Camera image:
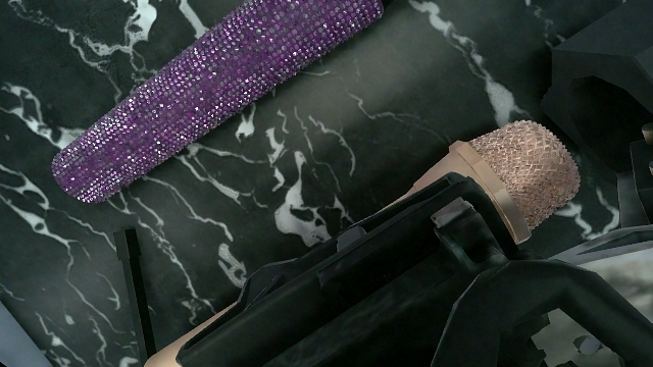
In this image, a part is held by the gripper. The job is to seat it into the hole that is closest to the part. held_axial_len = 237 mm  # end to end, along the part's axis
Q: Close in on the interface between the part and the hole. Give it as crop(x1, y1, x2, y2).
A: crop(393, 0, 653, 260)
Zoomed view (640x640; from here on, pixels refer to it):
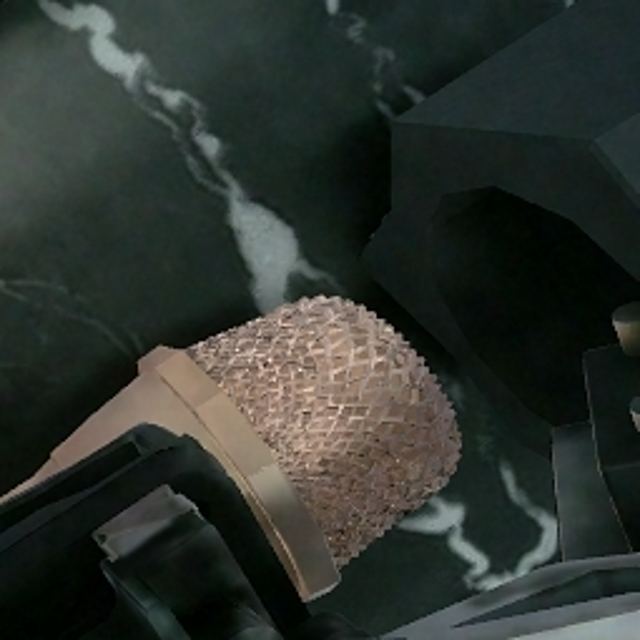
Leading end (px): x=400, y=371
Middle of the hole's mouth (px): x=546, y=328
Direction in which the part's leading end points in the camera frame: [0.82, -0.54, -0.19]
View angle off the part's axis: 71°
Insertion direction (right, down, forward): [0.82, -0.54, -0.20]
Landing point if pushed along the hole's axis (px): x=498, y=314
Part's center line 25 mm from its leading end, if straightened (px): x=268, y=449
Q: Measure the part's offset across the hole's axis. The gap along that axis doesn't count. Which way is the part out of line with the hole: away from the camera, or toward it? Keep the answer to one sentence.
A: It is out of line away from the camera.
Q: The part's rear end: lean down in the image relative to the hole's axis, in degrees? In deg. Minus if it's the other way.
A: 0
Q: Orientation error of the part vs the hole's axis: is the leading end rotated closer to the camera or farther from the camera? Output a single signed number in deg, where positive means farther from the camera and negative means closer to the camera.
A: 0
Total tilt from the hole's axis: 0°
